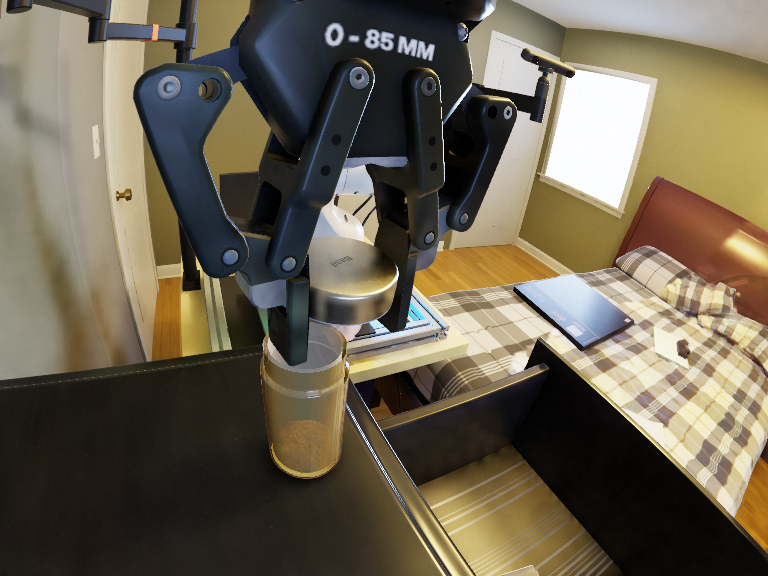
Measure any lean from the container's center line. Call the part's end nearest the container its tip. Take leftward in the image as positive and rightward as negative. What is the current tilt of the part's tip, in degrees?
2°
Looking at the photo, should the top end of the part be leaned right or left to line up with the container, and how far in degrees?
Left, 2°
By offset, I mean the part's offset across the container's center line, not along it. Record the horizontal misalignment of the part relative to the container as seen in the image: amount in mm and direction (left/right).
13 mm right
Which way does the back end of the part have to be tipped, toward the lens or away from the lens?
Away from the lens
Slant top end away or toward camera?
away
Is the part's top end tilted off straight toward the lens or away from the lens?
Toward the lens, 4 degrees.
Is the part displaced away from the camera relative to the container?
No
